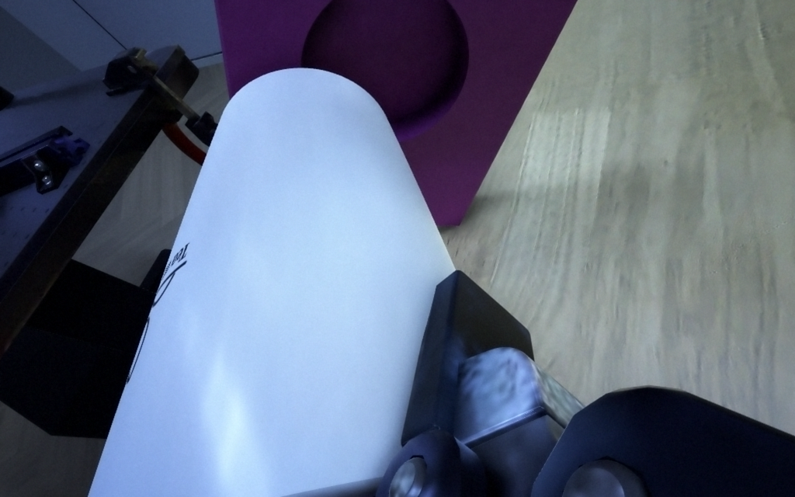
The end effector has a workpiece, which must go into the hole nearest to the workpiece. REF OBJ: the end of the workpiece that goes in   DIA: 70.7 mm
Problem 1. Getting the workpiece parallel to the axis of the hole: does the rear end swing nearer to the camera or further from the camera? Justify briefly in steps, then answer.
Leading end at (310, 147)
50 mm back along its center line: (315, 239)
If it were straight, that would be at (317, 243)
The difference has a component of 4.8 px nearer to the camera
At about 1.89 px/mm, that's 4.8 / 1.89 = 2.5 mm
Its rear end leans asin(2.5 / 50) = 3° that way, so its leading end points further from the camera
Answer: Further

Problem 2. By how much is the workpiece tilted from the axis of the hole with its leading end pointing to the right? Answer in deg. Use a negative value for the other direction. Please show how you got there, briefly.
Leading end at (310, 147)
50 mm back along its center line: (315, 239)
If it were straight, that would be at (317, 243)
The difference has a component of 0.6 px to the left
At about 3.03 px/mm, that's 0.6 / 3.03 = 0.2 mm
Its rear end leans asin(0.2 / 50) = 0° that way
Answer: 0

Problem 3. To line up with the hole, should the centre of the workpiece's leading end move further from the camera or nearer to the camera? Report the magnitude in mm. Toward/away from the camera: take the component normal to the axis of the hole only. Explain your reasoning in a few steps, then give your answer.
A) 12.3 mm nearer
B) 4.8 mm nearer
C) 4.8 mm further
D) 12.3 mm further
Leading end at (310, 147), hole at (387, 76)
Gap along the axis ≈ 23.3 mm
Pushed straight in, it lands at (308, 114)
Its miss has a component of 25.8 px further from the camera
Scale that way ≈ 2.1 px/mm
Offset = 25.8 / 2.1 = 12.3 mm
Answer: A
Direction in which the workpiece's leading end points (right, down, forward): [-0.17, -0.77, 0.61]
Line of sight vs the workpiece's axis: 36°
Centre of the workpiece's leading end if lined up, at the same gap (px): (396, 108)
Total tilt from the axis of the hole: 3°
